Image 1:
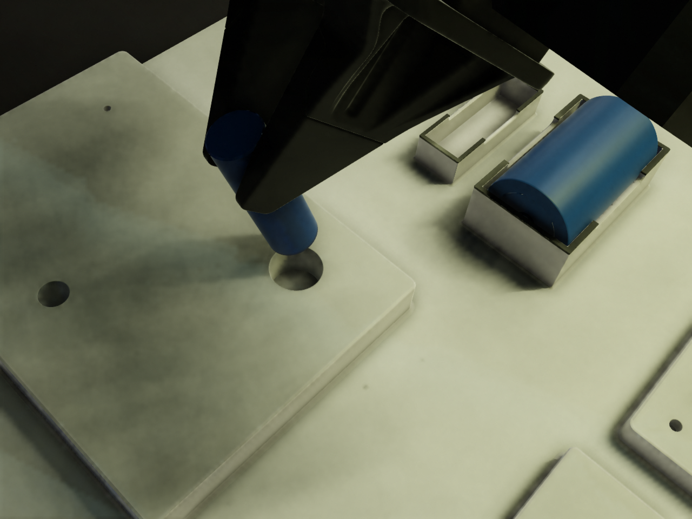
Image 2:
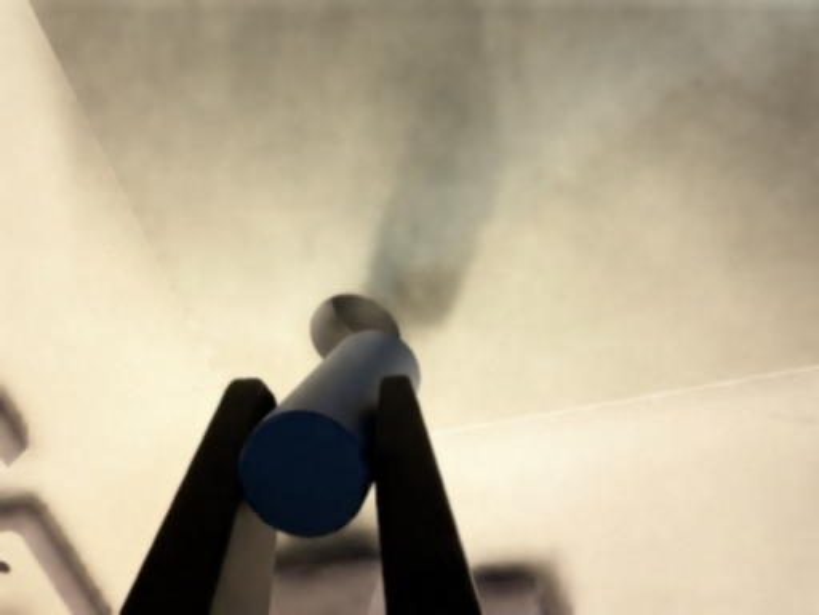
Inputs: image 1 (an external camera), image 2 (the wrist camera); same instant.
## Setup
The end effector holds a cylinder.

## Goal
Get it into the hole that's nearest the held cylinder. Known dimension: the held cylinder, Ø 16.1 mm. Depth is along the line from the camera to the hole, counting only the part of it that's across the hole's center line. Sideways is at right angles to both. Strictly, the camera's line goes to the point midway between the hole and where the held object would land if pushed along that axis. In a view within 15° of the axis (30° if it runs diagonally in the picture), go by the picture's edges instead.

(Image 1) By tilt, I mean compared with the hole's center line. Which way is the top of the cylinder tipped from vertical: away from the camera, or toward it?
toward

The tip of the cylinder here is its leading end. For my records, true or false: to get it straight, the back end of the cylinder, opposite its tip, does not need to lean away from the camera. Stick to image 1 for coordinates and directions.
False

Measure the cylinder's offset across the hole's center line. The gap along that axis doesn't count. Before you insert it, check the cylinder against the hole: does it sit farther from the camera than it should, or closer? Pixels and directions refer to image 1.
Farther

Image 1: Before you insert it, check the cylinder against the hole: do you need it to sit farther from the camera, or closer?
Closer

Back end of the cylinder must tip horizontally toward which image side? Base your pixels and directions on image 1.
Right

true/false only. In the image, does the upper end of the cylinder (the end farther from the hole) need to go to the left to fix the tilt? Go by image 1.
false

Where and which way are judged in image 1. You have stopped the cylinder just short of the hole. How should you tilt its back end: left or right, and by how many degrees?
Right, 18°

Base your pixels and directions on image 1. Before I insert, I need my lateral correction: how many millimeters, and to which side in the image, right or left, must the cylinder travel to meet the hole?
1 mm, right

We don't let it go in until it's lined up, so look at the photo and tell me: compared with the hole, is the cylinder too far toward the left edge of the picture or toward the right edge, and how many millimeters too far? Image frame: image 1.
Toward the left edge, 1 mm
